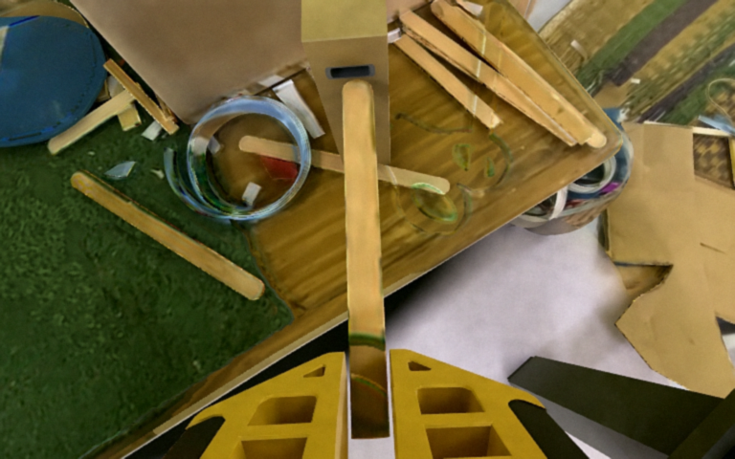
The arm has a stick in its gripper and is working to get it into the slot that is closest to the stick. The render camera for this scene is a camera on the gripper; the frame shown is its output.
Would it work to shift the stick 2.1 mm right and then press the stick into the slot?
No. That move goes the wrong way. Twist the stick 6.9 degrees counterclockwise, as seen from its back end. Move the stick 2.1 mm left. Then slide it straight in.
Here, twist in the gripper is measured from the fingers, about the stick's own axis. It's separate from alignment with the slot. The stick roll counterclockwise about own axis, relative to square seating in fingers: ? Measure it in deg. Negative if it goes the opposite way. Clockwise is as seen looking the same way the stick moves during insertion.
-3.4
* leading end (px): (357, 80)
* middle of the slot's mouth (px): (350, 71)
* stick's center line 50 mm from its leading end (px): (363, 235)
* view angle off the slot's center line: 52.9 degrees
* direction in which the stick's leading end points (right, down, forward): [-0.04, -0.97, 0.23]
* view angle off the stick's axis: 54.3 degrees
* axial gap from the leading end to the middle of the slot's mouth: 3.5 mm
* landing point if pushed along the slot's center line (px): (357, 70)
